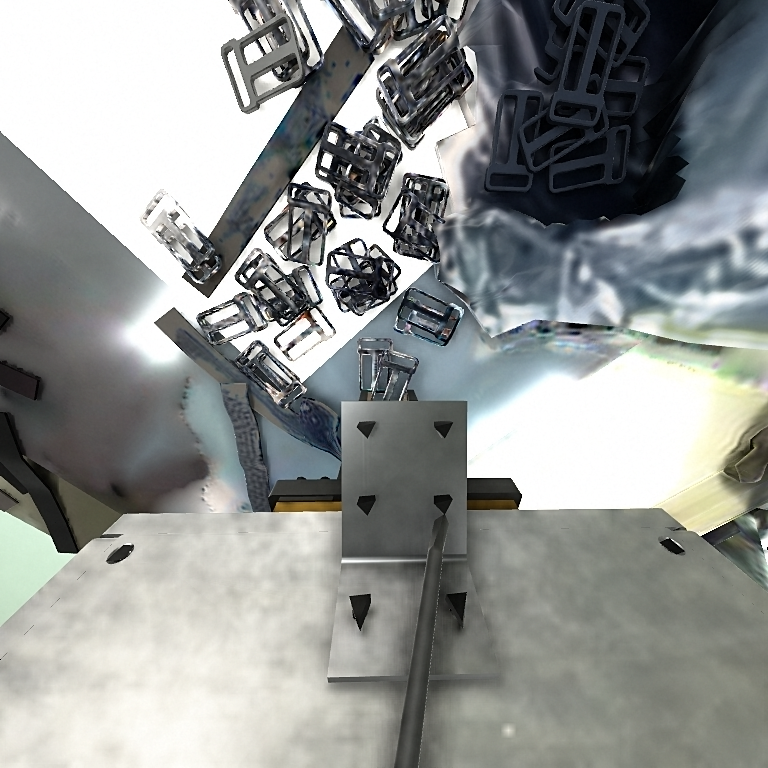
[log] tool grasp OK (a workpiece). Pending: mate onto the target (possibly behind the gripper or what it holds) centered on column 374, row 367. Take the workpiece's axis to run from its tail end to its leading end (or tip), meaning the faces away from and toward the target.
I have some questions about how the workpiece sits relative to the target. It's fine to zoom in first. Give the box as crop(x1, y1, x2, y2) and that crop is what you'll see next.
crop(340, 320, 480, 460)
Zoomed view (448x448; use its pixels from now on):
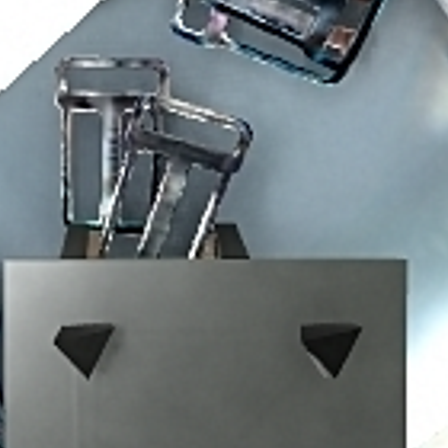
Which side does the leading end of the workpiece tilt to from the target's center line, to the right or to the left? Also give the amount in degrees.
0°
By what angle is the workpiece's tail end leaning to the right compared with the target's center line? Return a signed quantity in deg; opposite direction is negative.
0
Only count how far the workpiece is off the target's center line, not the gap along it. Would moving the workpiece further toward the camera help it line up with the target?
Yes
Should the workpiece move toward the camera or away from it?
toward
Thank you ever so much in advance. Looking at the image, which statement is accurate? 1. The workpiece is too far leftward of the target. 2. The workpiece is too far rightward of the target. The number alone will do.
2
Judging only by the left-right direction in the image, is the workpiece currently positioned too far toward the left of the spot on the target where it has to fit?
No
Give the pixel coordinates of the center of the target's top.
(111, 150)
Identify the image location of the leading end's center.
(167, 196)
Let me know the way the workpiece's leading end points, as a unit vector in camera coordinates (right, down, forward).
[-0.02, -0.36, 0.93]
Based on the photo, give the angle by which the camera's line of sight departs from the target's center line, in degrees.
15
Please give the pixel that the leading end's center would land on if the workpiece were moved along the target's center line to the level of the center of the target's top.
(164, 179)
